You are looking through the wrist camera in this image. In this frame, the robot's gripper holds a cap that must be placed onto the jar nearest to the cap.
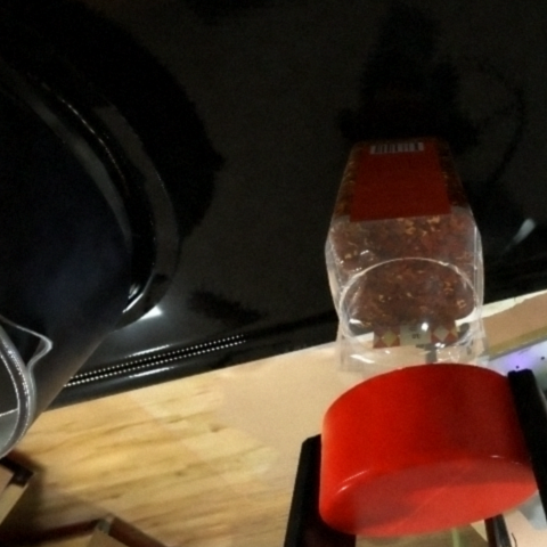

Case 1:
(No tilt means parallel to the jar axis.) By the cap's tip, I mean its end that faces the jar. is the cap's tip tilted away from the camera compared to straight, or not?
no

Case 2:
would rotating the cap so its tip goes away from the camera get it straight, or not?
yes

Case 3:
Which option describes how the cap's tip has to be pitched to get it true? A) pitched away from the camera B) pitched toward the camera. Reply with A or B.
A

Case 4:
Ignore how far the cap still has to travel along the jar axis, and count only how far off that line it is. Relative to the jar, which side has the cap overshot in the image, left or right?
Right

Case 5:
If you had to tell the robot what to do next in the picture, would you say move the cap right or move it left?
I'd say move it left.

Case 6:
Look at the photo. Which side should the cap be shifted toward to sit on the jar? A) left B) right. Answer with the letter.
A

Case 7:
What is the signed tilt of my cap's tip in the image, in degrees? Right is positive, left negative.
-3°
